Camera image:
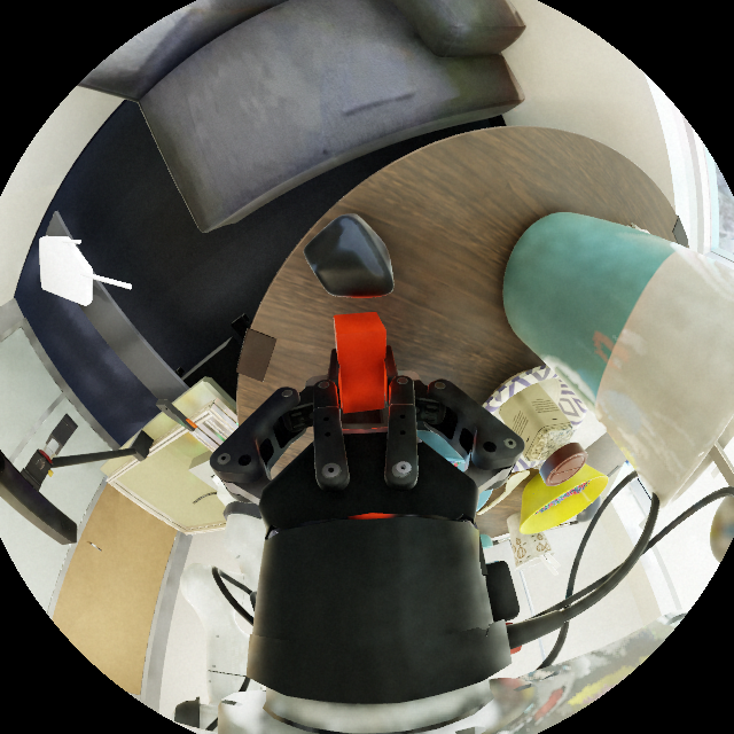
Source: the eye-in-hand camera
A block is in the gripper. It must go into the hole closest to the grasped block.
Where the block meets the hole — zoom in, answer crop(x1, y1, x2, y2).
crop(280, 290, 460, 470)
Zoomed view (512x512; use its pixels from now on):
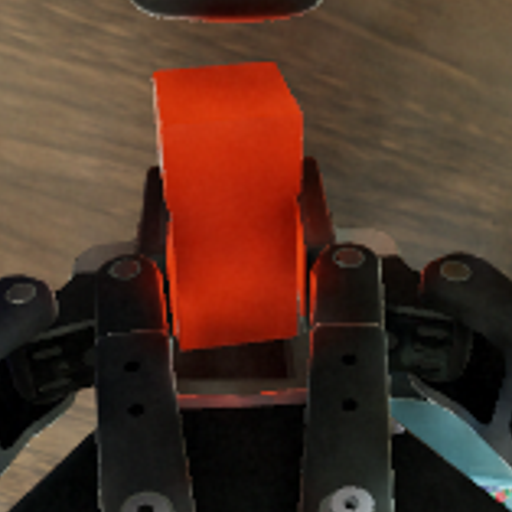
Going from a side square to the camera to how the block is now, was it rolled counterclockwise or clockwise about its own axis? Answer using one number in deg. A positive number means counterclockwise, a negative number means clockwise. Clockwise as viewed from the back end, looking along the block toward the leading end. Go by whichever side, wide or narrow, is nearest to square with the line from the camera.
6.9
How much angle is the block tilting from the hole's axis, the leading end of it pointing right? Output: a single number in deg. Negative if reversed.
3.2
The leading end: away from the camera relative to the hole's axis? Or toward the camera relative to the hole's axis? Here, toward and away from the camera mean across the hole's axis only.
Away
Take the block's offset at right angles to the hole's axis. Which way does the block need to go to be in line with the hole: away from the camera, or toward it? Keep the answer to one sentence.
It needs to go toward the camera.
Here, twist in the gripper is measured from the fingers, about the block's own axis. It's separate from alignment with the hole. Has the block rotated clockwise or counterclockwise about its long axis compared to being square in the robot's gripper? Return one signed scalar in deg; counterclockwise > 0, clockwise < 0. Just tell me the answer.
6.8
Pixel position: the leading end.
(230, 307)
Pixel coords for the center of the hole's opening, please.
(230, 336)
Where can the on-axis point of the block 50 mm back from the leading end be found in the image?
(224, 128)
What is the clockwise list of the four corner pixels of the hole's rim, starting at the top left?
(171, 296), (285, 296), (296, 379), (168, 379)
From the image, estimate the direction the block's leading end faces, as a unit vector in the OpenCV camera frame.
[0.02, 0.84, 0.55]
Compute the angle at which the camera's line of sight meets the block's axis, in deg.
50.5 degrees
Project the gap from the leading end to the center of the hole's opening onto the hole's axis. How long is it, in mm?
1.8 mm
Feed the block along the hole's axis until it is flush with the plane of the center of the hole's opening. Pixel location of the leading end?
(230, 312)
